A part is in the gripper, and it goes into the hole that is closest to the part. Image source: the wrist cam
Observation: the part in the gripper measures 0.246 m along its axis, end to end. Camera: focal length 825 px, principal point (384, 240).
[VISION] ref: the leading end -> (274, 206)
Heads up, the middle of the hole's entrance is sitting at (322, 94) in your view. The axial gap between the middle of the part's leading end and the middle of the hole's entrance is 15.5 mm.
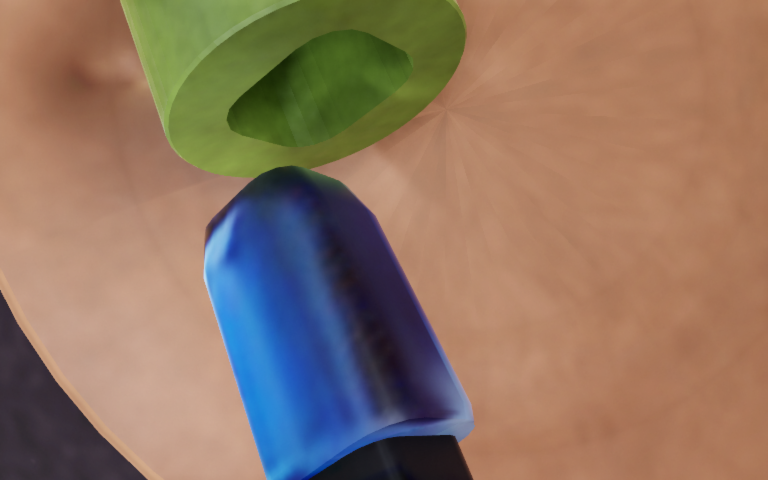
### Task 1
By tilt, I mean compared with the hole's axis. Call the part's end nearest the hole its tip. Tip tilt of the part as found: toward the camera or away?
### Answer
As found, the tip is tilted 10° away from the camera.
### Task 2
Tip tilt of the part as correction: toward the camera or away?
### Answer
As correction, the tip should be tilted 10° toward the camera.
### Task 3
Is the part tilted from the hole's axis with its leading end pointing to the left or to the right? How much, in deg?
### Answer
Left, 2°
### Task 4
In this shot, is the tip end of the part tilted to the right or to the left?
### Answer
It's tilted to the left.
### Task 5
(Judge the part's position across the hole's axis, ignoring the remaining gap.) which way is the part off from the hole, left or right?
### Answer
left
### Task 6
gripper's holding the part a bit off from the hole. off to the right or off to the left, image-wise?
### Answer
to the left
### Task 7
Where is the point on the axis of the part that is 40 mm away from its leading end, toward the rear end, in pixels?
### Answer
(370, 440)
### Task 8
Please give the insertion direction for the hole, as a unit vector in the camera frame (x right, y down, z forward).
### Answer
[-0.37, -0.87, 0.33]
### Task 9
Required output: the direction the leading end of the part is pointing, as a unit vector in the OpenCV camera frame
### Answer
[-0.38, -0.79, 0.49]
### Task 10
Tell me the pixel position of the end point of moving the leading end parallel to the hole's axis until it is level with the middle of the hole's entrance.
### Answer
(243, 123)
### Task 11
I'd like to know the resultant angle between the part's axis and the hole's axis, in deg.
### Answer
10°
